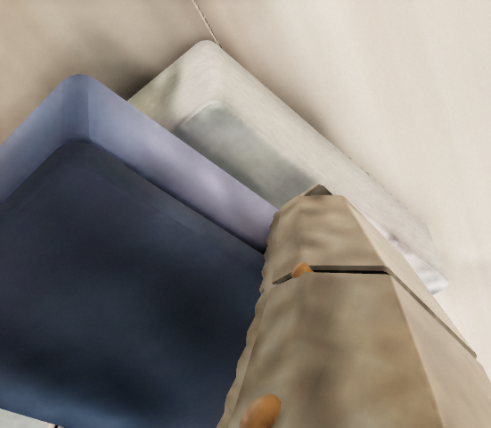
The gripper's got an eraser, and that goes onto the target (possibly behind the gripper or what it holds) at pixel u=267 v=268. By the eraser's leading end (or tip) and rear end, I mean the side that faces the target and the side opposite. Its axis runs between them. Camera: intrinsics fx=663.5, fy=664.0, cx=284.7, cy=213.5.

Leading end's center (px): (212, 290)
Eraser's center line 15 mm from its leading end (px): (221, 337)
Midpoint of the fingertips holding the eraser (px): (226, 307)
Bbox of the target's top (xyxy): [26, 95, 454, 369]
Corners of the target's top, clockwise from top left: (26, 244), (218, 95), (454, 287), (295, 369)
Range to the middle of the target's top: 18.3 cm
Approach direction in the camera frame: [-0.16, -0.75, 0.64]
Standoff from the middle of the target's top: 11 mm
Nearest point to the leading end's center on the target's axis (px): (272, 300)
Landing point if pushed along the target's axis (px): (208, 256)
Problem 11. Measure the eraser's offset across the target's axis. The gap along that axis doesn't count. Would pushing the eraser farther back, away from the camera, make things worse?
No
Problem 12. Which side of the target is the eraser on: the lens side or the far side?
the lens side
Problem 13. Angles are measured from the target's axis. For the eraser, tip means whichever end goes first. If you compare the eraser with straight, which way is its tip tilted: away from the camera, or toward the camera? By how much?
Away from the camera, 6 degrees
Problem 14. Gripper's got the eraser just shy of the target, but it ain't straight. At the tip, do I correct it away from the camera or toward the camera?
Toward
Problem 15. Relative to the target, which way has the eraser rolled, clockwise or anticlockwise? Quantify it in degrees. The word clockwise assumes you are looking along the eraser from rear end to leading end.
Anticlockwise, 1°
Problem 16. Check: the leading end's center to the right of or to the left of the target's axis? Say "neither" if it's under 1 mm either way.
Left
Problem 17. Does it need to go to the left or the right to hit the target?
right
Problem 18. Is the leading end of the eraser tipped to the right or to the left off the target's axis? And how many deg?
Left, 4°
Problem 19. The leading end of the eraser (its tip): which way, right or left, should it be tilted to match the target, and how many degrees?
Right, 4°
